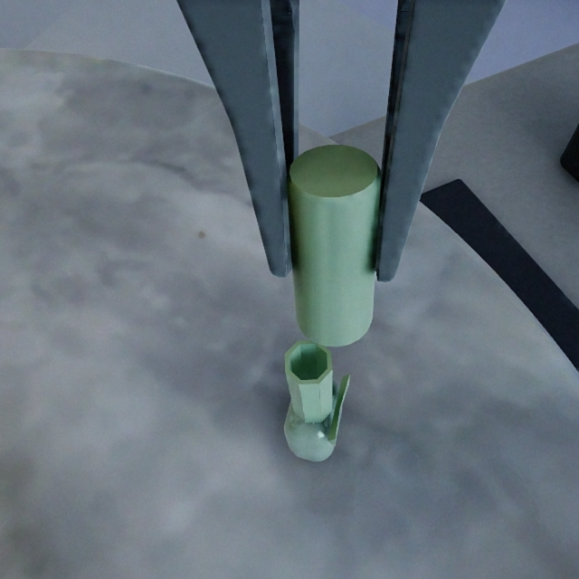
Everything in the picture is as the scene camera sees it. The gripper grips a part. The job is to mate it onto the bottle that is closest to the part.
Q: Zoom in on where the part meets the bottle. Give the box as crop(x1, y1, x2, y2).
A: crop(150, 70, 490, 410)
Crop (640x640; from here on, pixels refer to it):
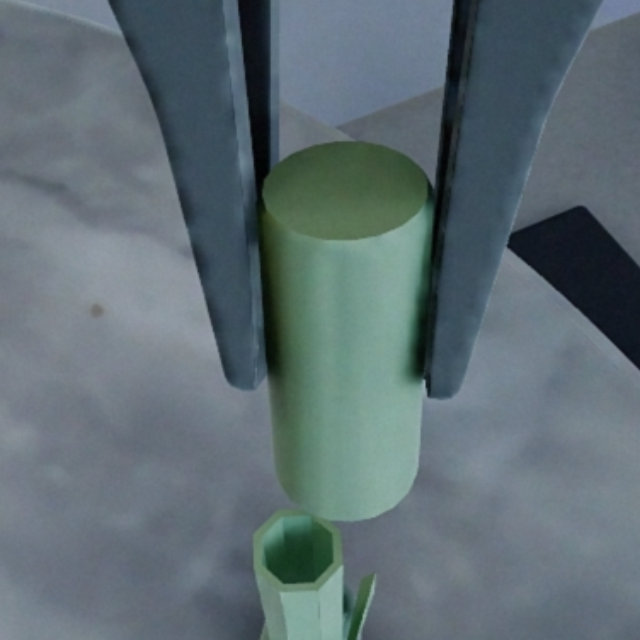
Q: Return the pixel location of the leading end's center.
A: (345, 462)
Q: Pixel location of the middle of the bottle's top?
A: (297, 548)
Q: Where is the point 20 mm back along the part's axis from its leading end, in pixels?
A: (344, 366)
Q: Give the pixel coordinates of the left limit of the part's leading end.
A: (273, 465)
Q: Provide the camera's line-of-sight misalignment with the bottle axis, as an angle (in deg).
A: 23
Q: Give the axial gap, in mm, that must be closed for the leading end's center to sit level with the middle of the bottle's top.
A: 27.2 mm
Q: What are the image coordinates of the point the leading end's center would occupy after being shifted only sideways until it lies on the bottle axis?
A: (289, 475)
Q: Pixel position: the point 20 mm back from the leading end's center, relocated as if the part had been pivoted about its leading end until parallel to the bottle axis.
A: (345, 386)
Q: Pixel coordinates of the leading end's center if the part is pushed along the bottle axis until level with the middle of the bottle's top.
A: (344, 537)
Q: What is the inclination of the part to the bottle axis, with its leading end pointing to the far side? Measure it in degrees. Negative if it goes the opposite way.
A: -9
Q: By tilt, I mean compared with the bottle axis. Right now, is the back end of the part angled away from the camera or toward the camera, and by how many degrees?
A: Away from the camera, 9 degrees
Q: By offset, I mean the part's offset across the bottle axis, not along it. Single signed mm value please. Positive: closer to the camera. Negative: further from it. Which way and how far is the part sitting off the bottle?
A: -1.7
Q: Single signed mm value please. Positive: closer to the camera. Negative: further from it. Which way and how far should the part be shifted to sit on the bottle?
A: 1.7
